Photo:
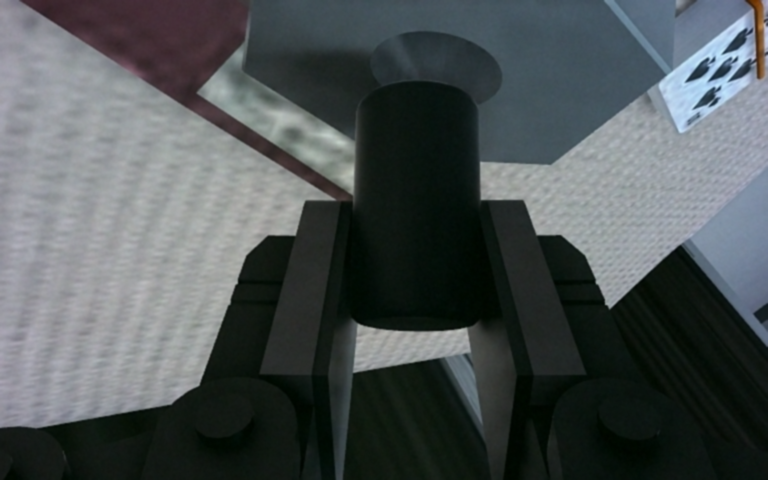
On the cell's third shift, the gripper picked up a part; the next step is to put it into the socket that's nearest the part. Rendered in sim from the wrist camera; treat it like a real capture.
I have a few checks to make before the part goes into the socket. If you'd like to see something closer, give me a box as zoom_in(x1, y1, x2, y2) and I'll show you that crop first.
zoom_in(220, 0, 690, 470)
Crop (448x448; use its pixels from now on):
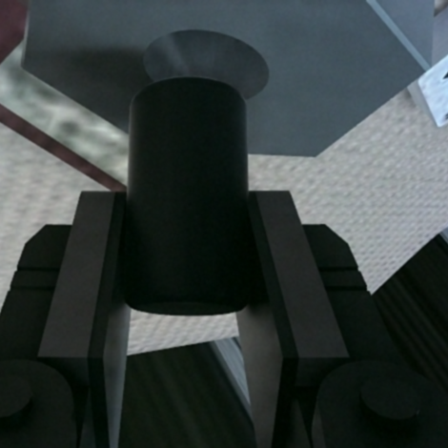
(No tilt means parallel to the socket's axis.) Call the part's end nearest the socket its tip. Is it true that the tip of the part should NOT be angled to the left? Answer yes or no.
yes
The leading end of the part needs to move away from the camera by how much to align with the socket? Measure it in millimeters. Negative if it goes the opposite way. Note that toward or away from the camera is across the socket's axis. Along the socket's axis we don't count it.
-5.0
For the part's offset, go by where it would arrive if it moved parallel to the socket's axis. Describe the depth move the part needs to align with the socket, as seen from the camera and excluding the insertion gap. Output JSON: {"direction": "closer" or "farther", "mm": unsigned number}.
{"direction": "closer", "mm": 5.0}
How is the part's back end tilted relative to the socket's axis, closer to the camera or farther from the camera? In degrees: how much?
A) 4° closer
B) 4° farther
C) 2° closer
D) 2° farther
B
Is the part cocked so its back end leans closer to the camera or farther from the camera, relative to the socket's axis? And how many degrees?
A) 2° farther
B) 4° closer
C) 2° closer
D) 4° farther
D
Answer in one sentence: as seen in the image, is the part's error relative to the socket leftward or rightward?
Its error is leftward.
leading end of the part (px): (188, 100)
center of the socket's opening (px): (205, 70)
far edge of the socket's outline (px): (198, 102)
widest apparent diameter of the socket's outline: 127 px
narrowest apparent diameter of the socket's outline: 72 px
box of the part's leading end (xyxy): [130, 71, 246, 124]
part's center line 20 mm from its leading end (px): (186, 228)
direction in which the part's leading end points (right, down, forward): [0.02, -0.97, 0.26]
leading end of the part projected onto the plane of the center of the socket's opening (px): (190, 86)
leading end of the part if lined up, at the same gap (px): (202, 84)
